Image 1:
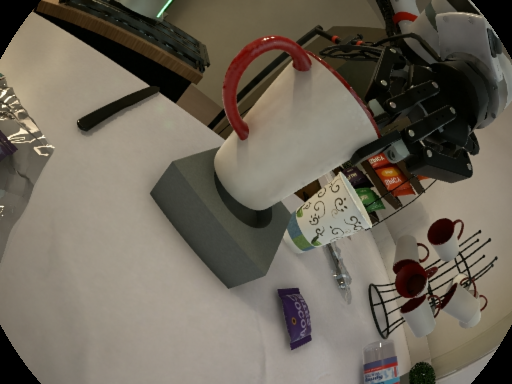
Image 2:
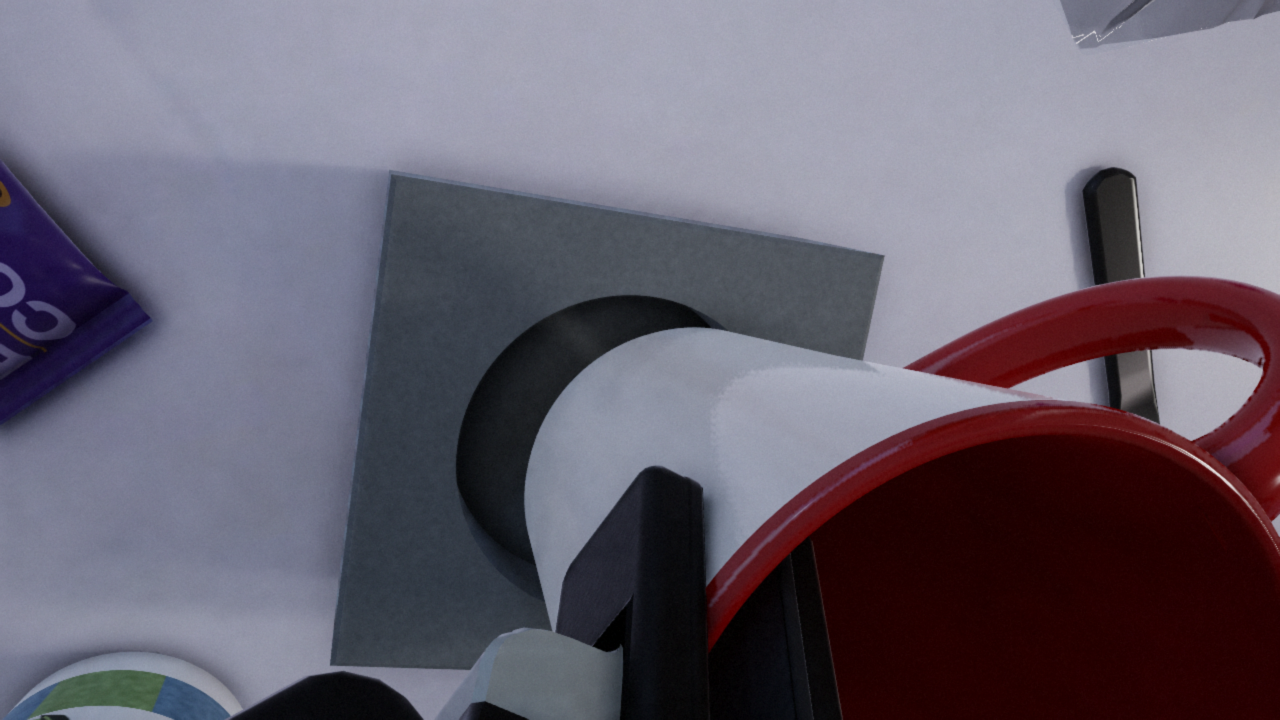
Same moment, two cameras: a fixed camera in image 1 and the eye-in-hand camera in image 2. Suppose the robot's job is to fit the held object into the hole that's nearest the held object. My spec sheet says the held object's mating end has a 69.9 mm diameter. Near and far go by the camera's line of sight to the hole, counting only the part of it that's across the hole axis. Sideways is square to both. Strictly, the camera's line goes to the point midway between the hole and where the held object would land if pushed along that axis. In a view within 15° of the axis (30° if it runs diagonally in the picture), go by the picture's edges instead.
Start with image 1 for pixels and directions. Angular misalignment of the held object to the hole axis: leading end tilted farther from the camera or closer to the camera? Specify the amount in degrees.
0°

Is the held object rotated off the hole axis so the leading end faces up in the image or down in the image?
Down

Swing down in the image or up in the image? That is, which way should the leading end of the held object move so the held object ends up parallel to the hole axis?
Up
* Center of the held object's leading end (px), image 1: (243, 178)
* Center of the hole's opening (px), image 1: (245, 192)
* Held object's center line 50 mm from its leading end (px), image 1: (285, 142)
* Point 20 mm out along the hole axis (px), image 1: (262, 180)
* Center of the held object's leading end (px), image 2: (678, 481)
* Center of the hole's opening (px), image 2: (624, 459)
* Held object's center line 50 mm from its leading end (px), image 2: (776, 576)
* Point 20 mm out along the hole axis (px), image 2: (648, 490)
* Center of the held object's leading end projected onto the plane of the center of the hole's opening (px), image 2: (670, 472)
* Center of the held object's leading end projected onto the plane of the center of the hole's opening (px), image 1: (239, 182)

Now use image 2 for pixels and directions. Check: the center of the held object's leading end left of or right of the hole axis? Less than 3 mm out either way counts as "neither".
Right

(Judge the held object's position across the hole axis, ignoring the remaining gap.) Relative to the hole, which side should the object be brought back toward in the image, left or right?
Left
